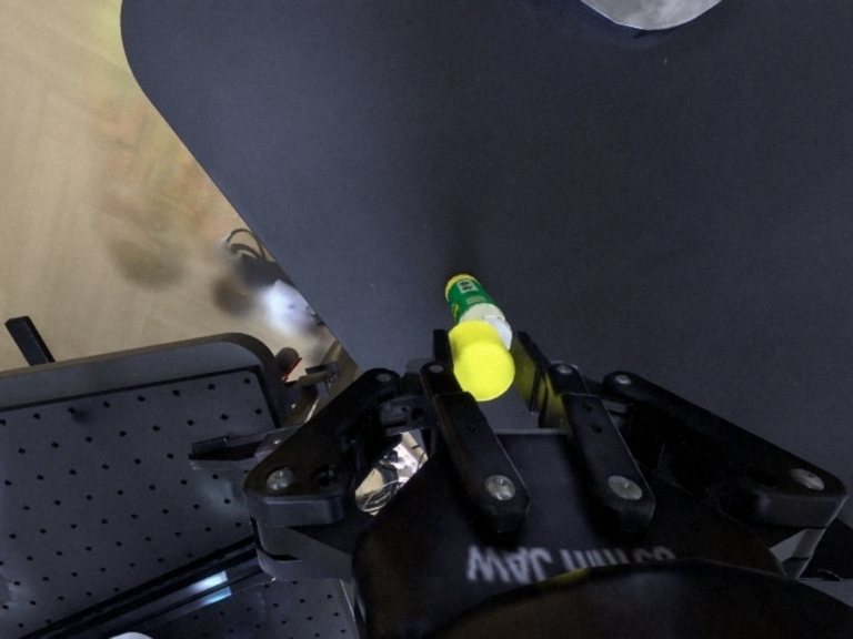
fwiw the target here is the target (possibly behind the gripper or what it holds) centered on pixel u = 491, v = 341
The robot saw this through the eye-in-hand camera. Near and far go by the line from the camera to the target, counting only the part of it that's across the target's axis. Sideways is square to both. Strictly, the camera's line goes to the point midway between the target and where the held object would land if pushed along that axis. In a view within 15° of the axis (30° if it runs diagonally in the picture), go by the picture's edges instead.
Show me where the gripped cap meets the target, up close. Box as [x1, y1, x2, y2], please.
[410, 270, 570, 430]
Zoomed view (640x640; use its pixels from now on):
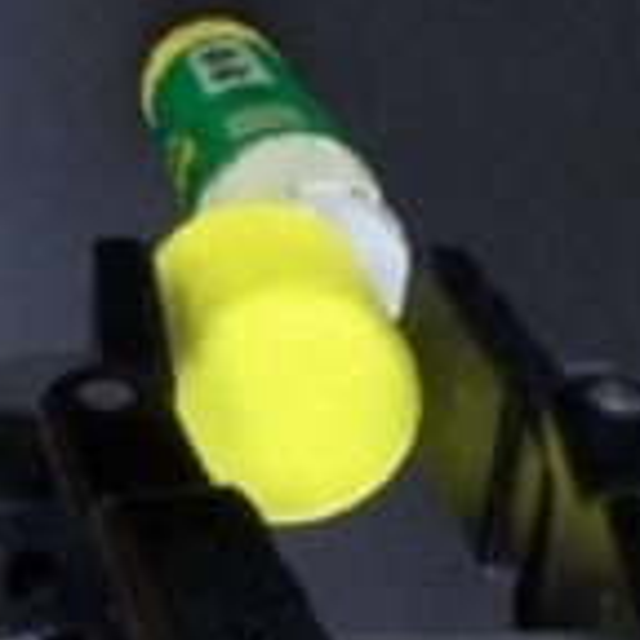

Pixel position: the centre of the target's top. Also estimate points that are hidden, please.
(324, 284)

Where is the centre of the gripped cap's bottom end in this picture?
(252, 308)

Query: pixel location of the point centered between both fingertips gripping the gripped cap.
(270, 312)

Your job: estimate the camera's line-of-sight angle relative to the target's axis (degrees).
26

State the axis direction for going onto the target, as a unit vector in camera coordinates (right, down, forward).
[-0.04, -0.33, 0.94]

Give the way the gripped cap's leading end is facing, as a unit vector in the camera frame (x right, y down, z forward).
[-0.03, -0.34, 0.94]

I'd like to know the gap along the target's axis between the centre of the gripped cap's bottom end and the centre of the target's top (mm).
10

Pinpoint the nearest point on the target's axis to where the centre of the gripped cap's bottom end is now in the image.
(341, 313)

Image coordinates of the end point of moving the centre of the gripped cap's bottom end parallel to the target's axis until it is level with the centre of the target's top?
(240, 279)

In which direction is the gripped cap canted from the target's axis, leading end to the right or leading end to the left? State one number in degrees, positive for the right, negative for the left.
1

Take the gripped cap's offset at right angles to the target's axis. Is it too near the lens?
Yes
